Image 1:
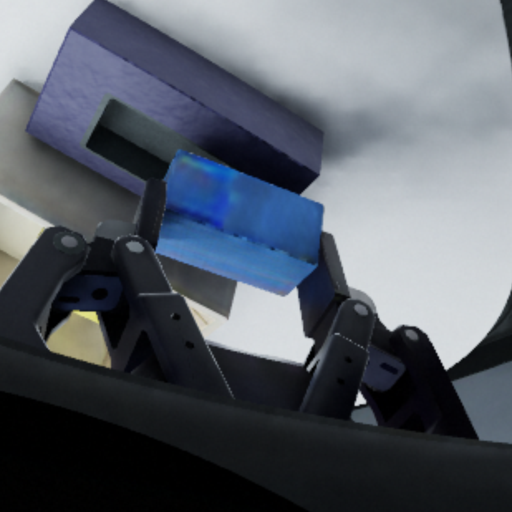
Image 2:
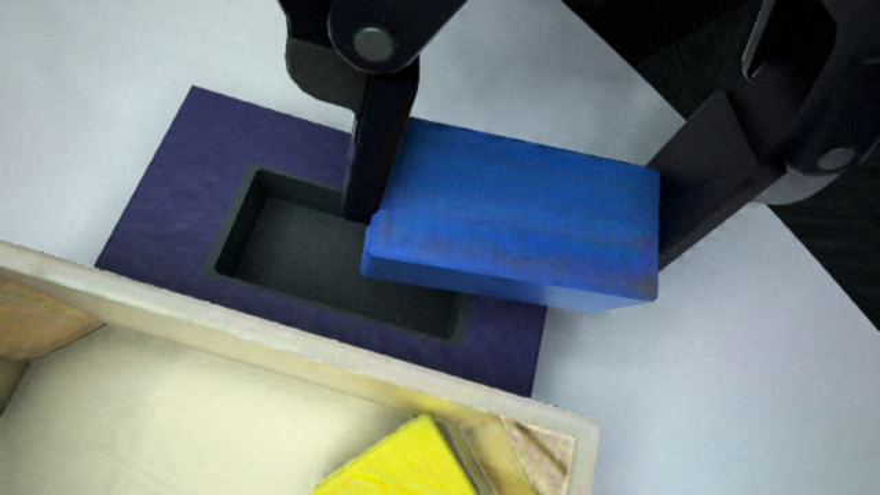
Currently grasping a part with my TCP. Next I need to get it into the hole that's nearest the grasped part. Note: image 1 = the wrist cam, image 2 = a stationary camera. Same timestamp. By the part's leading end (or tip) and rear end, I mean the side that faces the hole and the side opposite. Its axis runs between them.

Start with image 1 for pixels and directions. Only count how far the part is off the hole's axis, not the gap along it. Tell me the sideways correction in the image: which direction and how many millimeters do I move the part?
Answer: Left, 33.2 mm
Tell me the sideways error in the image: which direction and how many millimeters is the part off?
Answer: Right, 33.2 mm
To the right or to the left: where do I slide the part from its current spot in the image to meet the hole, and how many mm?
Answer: To the left, 33.2 mm
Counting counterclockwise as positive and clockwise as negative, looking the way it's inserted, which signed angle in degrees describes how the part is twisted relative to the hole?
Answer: 9°
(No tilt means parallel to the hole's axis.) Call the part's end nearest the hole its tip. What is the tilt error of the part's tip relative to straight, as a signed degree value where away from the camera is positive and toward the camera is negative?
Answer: -8°
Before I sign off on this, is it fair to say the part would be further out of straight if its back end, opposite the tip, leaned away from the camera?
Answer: Yes
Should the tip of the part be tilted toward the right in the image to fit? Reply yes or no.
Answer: yes
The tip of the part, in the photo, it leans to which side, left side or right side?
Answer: left
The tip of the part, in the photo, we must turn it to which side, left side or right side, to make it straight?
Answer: right
